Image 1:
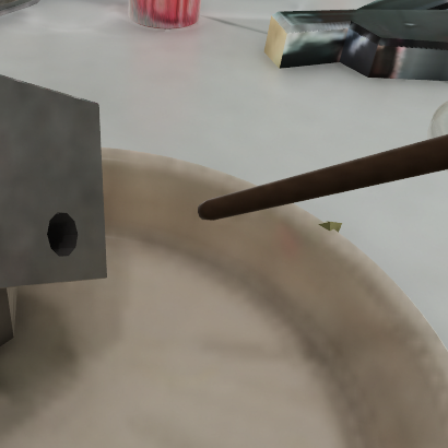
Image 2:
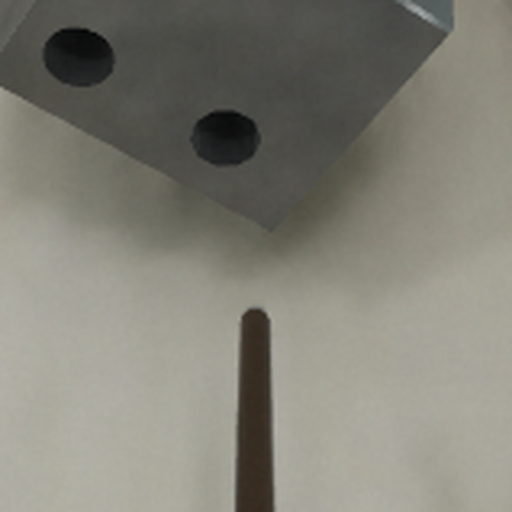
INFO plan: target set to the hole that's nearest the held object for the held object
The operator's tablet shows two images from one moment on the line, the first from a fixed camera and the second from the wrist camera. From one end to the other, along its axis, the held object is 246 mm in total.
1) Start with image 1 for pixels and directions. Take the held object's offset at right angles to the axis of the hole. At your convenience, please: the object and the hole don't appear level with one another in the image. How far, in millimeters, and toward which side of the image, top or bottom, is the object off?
Toward the top, 1.9 mm

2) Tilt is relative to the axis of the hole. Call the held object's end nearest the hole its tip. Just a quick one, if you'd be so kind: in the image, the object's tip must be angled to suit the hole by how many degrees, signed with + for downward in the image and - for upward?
-7°

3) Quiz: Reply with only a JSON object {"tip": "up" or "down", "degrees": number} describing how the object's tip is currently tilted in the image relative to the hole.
{"tip": "down", "degrees": 7}

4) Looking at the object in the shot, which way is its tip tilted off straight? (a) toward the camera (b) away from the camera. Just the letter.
b

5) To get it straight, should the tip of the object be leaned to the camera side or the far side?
Lean it 3° to the camera side.

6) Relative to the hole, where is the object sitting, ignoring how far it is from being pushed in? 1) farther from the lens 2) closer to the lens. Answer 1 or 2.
1

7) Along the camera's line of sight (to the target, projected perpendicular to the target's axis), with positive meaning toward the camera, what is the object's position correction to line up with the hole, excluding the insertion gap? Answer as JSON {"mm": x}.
{"mm": 4.3}

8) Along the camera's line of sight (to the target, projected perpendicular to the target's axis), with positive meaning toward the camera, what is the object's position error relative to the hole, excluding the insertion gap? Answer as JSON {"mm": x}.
{"mm": -4.3}
